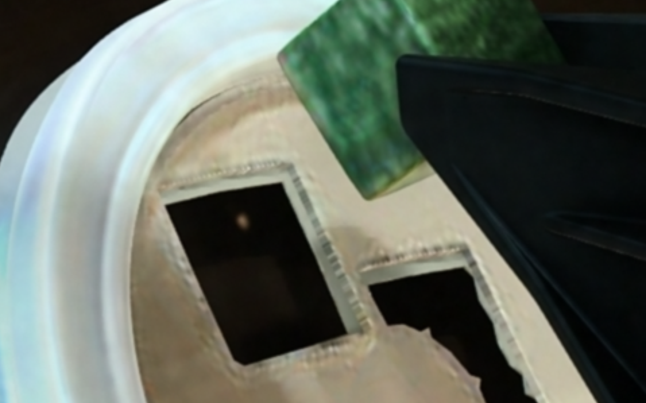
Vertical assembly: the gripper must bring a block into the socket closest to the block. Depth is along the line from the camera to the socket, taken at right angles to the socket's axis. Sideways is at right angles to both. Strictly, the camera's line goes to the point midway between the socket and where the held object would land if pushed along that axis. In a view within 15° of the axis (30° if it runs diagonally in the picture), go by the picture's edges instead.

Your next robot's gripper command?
Swing the block's back end 3° toward the bottom of the picture, pivoting on its leading end. Turn it 6° clockwise, as seen from its back end. Move the block 11 mm toward the bottom of the picture and 5 mm to the far side. Then slide it straight in.
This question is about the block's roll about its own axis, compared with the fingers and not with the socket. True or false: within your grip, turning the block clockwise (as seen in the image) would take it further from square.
False
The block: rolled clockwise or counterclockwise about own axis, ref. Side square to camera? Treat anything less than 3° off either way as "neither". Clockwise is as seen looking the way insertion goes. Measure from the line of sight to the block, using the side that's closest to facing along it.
clockwise
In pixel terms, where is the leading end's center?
[370, 109]
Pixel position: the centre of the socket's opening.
[264, 260]
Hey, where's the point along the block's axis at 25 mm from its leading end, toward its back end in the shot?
[464, 33]
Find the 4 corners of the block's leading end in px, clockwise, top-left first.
[268, 56], [377, 15], [468, 160], [362, 208]
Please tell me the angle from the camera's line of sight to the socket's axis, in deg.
50°
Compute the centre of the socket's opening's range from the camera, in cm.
59.0 cm
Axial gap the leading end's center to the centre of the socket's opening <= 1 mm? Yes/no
no
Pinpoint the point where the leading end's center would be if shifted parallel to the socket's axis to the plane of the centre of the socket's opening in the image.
[214, 215]
